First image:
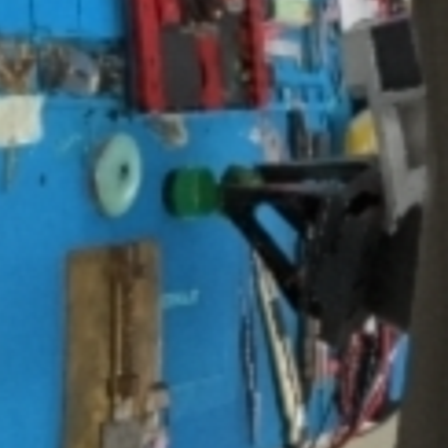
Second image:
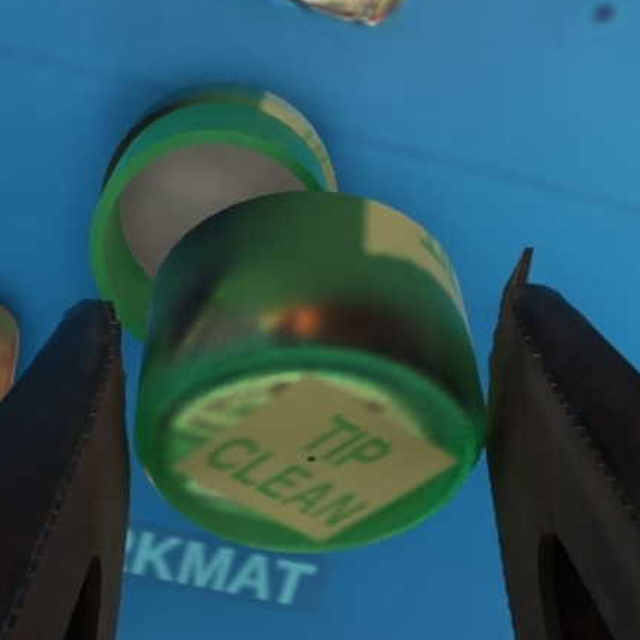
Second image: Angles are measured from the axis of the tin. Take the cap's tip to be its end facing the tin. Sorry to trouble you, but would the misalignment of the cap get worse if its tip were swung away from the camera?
No
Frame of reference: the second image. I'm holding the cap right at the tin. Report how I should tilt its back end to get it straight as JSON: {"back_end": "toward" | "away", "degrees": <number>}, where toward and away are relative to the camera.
{"back_end": "toward", "degrees": 20}
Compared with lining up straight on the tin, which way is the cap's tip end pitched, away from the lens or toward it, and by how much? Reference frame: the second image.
Toward the lens, 20°
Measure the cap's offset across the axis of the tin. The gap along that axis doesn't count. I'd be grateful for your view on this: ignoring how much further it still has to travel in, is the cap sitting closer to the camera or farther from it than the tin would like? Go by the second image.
farther
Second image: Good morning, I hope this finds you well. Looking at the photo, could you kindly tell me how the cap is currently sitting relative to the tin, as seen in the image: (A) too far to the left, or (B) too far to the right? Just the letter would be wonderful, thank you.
B
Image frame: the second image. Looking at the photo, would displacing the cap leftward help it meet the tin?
Yes
